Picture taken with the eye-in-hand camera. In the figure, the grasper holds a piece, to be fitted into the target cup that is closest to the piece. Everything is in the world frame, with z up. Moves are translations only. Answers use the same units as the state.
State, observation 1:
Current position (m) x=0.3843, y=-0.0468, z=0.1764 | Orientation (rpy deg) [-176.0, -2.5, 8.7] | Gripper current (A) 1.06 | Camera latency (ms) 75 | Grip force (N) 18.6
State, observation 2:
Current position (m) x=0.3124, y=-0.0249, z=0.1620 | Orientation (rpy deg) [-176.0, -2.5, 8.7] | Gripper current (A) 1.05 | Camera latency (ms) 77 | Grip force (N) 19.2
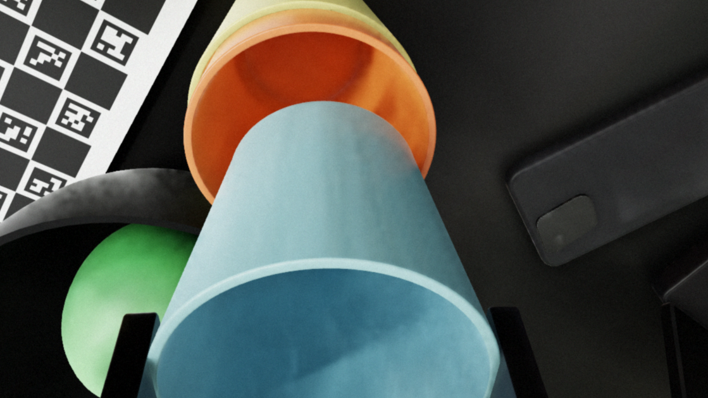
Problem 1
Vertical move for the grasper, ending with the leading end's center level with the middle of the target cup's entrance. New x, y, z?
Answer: x=0.3124, y=-0.0249, z=0.1574
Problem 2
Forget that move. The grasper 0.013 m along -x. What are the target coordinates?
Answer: x=0.2994, y=-0.0249, z=0.1620
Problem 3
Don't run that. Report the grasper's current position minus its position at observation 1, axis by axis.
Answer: x=-0.0719, y=0.0219, z=-0.0144
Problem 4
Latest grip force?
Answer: 19.2 N
